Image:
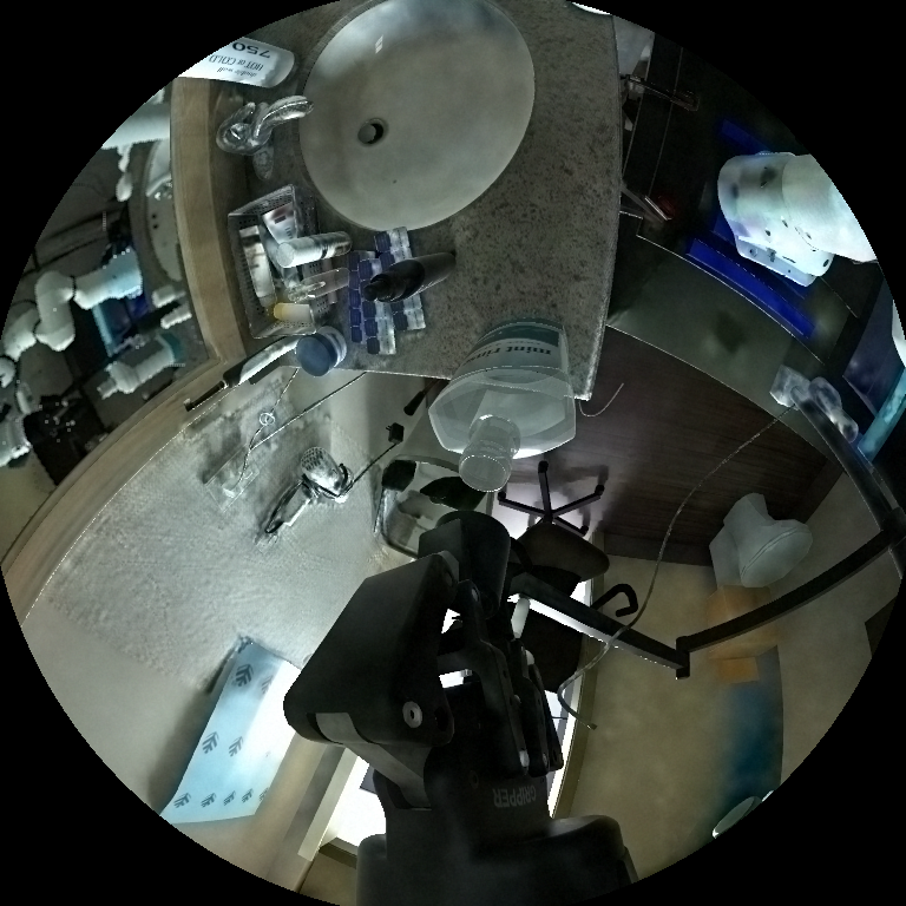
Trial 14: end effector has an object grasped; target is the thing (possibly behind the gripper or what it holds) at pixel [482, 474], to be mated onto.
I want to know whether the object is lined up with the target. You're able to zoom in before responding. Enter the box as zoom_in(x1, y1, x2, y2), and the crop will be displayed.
zoom_in(380, 430, 570, 620)
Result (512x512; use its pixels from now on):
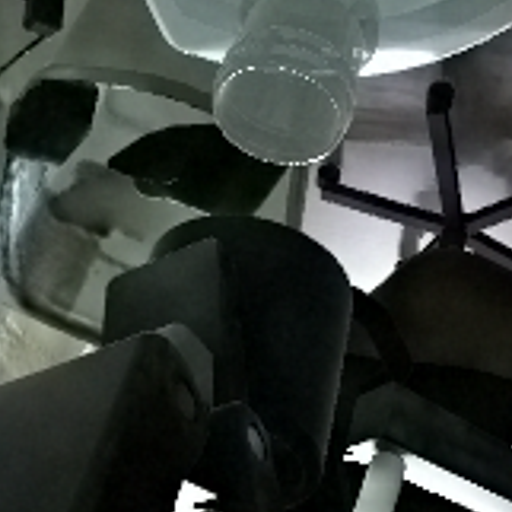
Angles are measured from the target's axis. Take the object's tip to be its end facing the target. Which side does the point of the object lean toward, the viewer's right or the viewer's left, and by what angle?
The viewer's left, 2°
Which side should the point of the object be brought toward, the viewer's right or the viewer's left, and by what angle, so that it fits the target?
The viewer's right, 2°
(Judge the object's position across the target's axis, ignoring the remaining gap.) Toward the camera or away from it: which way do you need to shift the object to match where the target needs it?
Away
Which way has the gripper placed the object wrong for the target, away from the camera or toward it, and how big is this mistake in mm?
Toward the camera, 9.3 mm.
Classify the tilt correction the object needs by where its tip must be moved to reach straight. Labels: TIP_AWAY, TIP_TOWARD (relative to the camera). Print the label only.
TIP_TOWARD
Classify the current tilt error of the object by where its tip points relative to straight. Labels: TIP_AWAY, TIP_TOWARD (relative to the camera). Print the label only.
TIP_AWAY
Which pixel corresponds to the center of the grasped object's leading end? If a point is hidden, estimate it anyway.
(249, 286)
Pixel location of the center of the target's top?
(277, 117)
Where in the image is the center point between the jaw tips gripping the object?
(230, 343)
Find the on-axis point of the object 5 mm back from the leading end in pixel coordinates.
(244, 305)
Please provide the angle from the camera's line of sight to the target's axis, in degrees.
45
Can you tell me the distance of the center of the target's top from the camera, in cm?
21.8 cm
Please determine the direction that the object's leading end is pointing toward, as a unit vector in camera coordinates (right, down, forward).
[0.23, -0.56, 0.79]
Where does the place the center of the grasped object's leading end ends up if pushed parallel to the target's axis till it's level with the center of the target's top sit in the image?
(308, 98)
